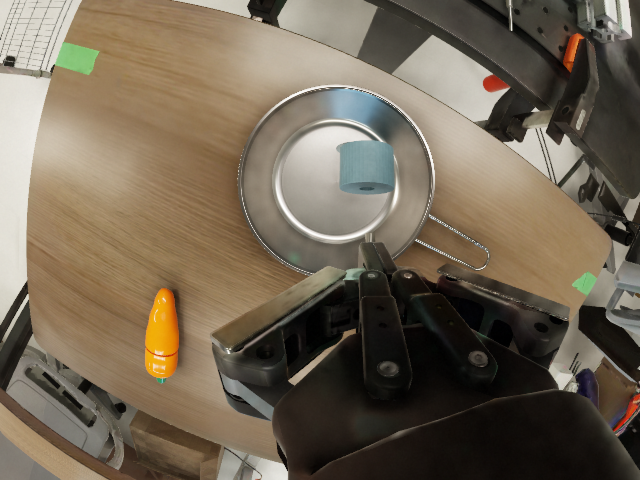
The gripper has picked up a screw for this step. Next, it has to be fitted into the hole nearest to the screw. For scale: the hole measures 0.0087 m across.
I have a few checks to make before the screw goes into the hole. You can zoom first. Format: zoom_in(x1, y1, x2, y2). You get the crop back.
zoom_in(330, 170, 430, 270)
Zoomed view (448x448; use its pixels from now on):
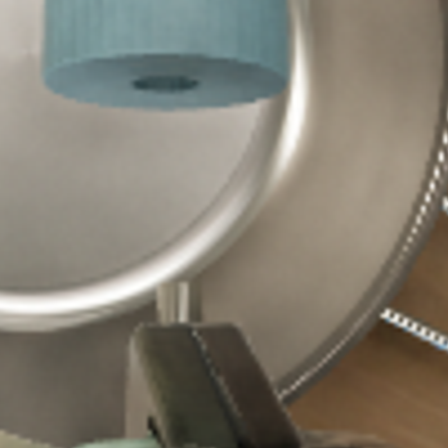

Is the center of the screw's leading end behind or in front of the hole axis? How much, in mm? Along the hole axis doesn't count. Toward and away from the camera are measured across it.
Can't tell exactly from this view: probably between 5 mm in front and 6 mm behind. I'd look again from closer, or from another side.
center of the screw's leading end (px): (179, 282)
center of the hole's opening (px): (165, 84)
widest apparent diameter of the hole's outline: 68 px
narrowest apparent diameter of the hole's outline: 16 px
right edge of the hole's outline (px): (199, 84)
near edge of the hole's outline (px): (165, 76)
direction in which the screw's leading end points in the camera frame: [-0.03, -0.99, 0.10]
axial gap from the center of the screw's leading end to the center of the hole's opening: 26 mm
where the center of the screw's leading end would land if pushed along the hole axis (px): (180, 85)
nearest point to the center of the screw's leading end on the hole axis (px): (164, 282)
